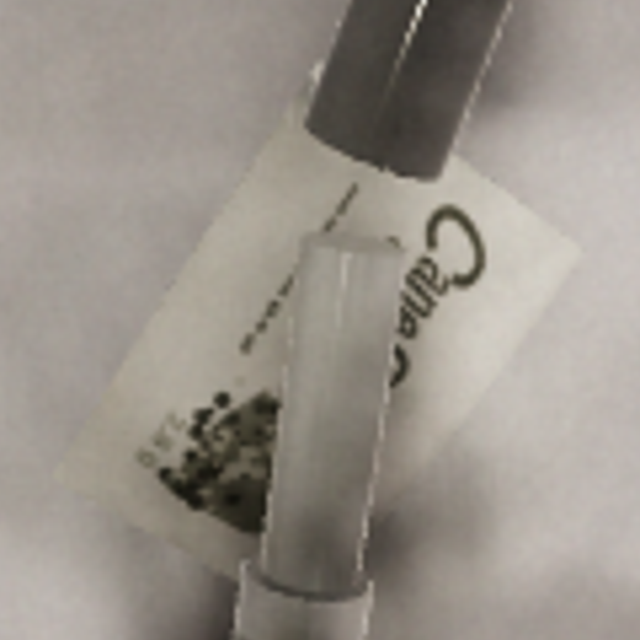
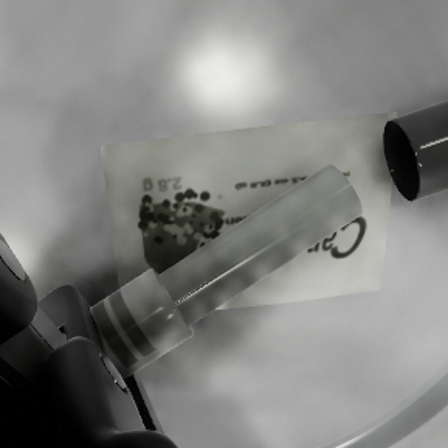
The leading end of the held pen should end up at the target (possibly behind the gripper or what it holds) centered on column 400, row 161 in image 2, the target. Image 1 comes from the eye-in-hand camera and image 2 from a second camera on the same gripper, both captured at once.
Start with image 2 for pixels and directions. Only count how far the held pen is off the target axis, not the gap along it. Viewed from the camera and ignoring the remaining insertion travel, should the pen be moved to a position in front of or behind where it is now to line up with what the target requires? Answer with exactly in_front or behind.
in_front

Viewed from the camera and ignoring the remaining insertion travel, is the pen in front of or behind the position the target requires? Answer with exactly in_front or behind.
behind

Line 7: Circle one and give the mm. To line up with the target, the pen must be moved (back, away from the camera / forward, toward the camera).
Forward, toward the camera, 1.9 mm

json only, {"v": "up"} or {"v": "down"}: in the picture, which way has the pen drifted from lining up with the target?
{"v": "down"}

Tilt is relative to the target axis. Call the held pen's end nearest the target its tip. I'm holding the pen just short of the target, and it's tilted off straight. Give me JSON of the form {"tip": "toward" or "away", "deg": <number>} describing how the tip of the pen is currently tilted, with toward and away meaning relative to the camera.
{"tip": "away", "deg": 4}

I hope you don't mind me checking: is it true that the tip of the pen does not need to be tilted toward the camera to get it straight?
No

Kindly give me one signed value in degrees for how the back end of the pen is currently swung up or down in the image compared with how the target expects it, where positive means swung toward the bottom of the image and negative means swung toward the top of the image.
+14°

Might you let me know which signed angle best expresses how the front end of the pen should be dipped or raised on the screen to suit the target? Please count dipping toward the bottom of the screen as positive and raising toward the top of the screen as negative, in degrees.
+14°

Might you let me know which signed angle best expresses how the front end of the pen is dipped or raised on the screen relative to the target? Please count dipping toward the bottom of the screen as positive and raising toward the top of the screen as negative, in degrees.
-14°
